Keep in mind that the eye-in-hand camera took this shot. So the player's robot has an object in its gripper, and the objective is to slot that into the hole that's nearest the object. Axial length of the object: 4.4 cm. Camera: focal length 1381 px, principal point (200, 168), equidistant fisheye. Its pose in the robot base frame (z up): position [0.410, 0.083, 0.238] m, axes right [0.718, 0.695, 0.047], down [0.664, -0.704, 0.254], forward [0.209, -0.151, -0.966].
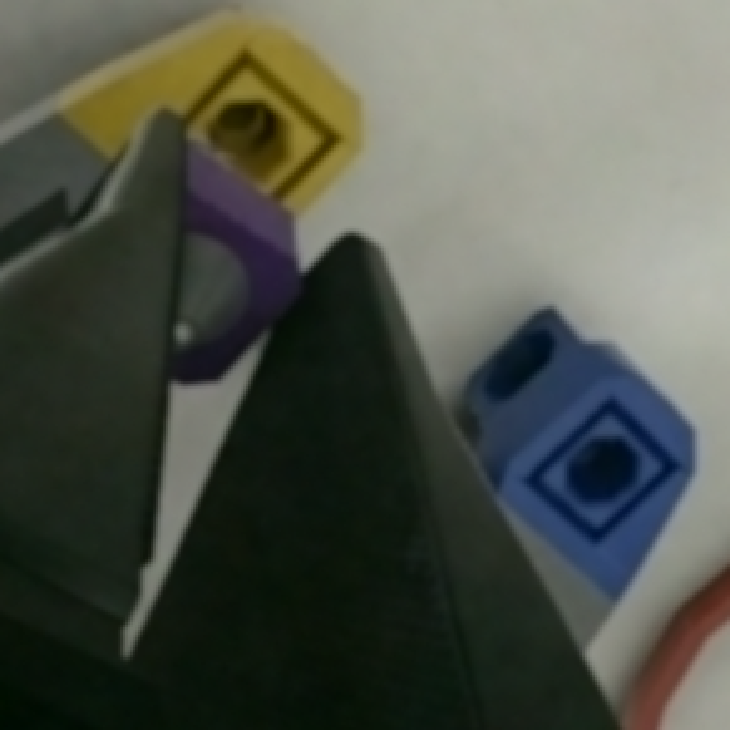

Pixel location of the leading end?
(193, 153)
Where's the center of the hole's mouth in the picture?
(247, 142)
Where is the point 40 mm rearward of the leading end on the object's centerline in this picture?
(179, 320)
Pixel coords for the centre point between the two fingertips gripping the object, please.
(182, 256)
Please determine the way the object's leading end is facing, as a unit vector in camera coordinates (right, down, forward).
[0.03, -0.44, 0.90]
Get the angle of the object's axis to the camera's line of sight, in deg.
26°
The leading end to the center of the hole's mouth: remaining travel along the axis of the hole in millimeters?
Hard to tell when looking along the axis: about 18 to 39 mm. A side view would help.
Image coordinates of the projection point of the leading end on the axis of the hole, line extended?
(260, 180)
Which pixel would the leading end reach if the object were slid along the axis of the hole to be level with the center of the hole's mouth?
(187, 117)
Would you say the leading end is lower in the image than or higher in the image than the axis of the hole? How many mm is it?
higher, 3.8 mm
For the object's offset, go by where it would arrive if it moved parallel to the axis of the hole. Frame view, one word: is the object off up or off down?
up
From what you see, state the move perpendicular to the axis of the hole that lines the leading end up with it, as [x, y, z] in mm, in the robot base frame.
[8.9, 3.4, 0.0]
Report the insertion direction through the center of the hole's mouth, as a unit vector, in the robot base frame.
[0.00, 0.00, -1.00]
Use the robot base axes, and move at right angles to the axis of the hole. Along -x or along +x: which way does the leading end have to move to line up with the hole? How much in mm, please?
+x, 8.9 mm
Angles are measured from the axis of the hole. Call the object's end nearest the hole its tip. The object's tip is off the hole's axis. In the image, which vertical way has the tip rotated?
Up
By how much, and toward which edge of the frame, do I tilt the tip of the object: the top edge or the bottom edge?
12° toward the bottom edge
